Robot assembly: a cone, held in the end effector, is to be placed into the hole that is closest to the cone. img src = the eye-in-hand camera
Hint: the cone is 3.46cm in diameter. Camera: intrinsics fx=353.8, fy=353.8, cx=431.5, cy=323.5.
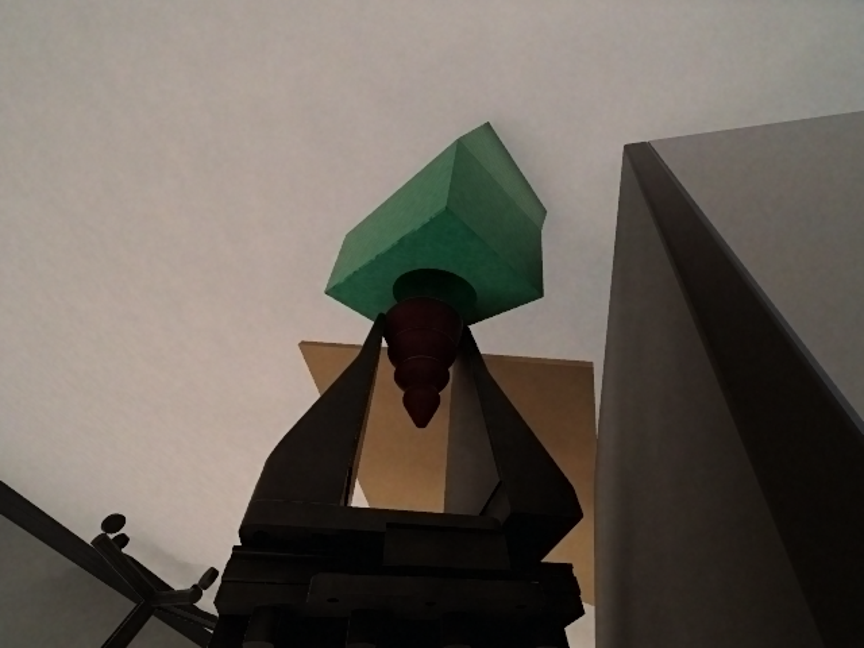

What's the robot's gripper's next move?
Swing the cone's tail end 7° left and 13° away from the camera, pivoting on its leading end. Shift the cone 3.4 mm right and 11.4 mm toward the camera. Then guide it straight in.
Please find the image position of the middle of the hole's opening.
(434, 297)
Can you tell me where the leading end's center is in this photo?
(422, 318)
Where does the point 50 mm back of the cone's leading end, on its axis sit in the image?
(421, 422)
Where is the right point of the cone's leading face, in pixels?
(455, 321)
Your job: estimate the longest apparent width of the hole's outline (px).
86 px
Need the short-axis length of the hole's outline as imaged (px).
51 px
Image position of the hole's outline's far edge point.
(430, 319)
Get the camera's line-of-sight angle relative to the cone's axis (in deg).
45°
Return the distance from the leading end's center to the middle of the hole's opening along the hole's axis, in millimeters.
4.4 mm
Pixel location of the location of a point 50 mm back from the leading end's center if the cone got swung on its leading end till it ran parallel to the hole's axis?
(401, 432)
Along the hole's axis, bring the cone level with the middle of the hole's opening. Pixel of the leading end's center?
(424, 310)
